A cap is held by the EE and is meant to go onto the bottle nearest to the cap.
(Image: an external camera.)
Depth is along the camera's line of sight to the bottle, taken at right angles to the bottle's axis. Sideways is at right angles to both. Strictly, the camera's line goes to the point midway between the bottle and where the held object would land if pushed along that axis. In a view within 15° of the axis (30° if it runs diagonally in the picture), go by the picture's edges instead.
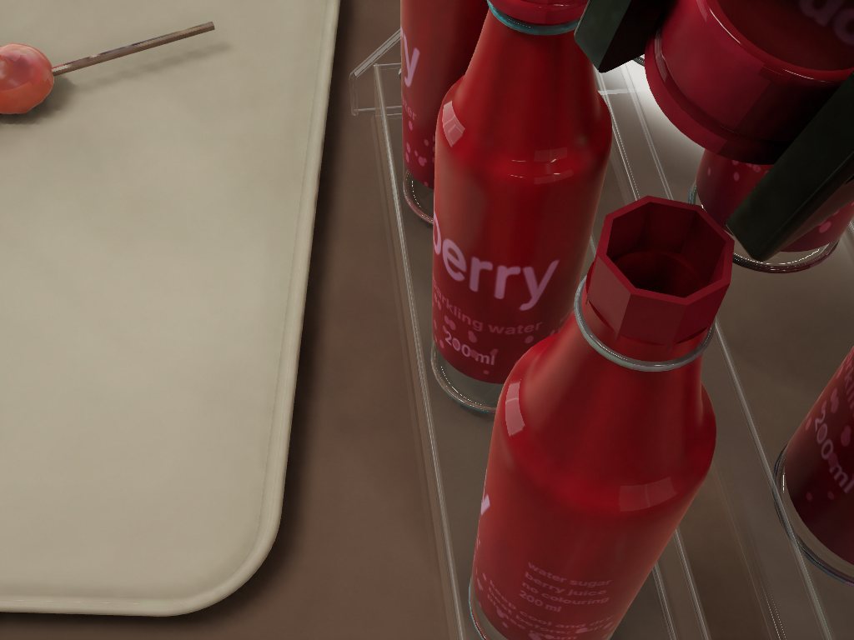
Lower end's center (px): (743, 76)
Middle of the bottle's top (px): (666, 248)
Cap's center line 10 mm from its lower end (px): (776, 30)
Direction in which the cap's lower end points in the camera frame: [-0.14, 0.39, 0.91]
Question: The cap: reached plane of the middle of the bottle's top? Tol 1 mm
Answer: No
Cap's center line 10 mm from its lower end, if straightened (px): (764, 19)
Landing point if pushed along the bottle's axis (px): (684, 238)
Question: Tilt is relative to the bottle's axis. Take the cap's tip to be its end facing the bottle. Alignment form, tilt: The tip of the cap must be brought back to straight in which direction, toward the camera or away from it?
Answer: The tip must be brought back 7.4° toward the camera.
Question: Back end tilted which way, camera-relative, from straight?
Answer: Toward the camera.
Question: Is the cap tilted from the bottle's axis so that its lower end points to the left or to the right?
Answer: Left
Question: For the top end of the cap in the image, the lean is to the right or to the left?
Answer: right
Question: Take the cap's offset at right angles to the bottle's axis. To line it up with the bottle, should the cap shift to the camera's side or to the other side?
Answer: the camera's side
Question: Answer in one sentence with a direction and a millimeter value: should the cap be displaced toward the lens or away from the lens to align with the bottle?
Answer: It should be displaced 3.4 mm toward the lens.
